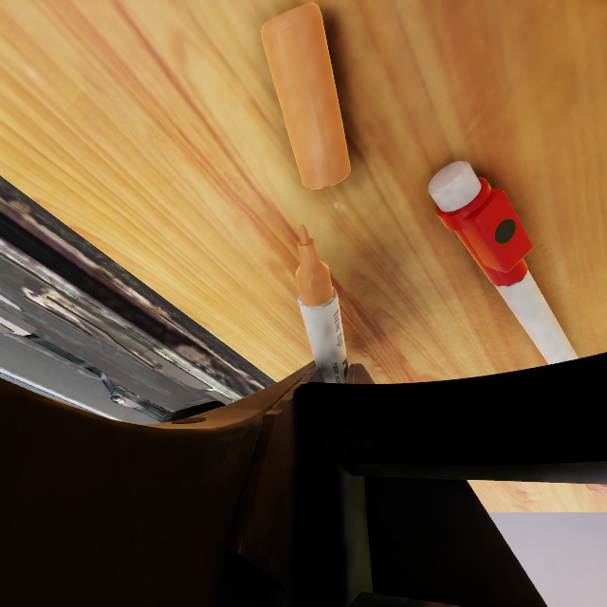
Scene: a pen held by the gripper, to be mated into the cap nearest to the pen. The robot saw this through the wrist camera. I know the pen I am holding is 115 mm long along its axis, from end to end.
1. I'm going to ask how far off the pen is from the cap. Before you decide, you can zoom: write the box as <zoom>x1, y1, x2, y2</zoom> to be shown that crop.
<zoom>170, 140, 370, 340</zoom>
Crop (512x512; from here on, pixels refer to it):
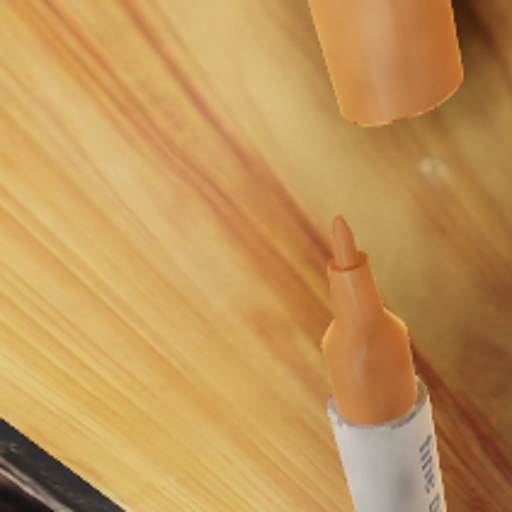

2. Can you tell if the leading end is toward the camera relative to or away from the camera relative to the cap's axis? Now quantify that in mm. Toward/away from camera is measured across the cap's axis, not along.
Toward, 7.4 mm

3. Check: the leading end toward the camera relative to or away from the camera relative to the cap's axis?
Toward

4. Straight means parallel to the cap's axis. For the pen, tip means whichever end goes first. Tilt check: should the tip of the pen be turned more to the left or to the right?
left

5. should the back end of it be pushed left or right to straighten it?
right

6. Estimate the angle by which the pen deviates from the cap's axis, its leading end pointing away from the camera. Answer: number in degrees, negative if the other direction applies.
1
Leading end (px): (338, 217)
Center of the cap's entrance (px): (402, 98)
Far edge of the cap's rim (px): (394, 82)
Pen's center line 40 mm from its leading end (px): (395, 483)
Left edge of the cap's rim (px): (350, 116)
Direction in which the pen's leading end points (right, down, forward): [-0.19, -0.74, -0.65]
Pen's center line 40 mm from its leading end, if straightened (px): (423, 474)
